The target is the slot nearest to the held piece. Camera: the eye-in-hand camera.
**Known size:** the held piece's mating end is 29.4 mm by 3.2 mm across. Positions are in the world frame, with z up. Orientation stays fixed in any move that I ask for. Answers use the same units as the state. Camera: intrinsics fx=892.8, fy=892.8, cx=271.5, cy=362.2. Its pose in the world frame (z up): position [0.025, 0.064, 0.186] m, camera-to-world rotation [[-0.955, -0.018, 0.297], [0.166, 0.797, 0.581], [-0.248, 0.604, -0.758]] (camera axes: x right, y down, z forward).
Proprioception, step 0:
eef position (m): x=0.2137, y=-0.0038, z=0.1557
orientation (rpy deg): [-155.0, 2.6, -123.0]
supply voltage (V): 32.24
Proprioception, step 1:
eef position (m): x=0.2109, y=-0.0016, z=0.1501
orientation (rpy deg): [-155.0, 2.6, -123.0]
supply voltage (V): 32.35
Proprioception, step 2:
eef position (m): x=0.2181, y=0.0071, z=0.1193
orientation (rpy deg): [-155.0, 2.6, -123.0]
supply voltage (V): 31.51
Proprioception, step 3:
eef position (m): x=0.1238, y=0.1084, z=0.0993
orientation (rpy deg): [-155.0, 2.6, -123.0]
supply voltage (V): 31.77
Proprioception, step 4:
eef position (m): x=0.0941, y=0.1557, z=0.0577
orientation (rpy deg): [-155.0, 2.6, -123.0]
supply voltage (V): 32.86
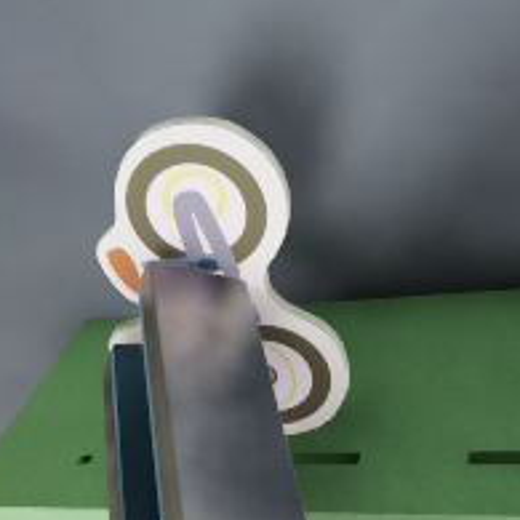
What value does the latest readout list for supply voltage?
32.86 V
